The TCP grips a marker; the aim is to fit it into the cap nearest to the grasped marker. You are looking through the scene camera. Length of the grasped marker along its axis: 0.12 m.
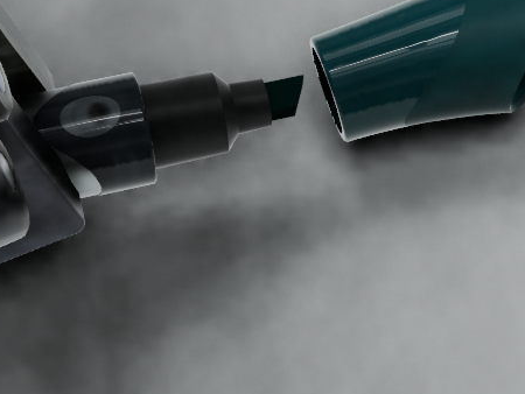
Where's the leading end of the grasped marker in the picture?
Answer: (305,88)
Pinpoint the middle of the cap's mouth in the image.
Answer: (327,90)
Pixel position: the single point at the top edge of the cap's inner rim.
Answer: (312,46)
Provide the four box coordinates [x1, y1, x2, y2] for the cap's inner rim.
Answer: [311, 46, 342, 133]
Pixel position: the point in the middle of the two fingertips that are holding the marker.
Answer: (4,176)
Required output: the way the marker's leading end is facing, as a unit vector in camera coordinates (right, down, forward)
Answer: [0.96, -0.20, 0.19]
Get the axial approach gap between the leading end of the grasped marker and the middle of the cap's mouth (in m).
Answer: 0.003 m
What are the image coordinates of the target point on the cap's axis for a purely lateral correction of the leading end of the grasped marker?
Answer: (306,97)
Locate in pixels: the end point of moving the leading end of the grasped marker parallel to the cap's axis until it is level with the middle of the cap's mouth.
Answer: (326,81)
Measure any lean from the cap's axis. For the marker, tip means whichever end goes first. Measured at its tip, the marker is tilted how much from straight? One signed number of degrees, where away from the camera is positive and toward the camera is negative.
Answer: +4°
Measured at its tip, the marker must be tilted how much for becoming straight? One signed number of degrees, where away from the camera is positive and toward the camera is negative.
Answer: -4°
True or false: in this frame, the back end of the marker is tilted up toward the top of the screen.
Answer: True
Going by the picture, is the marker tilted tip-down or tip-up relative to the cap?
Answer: tip-down
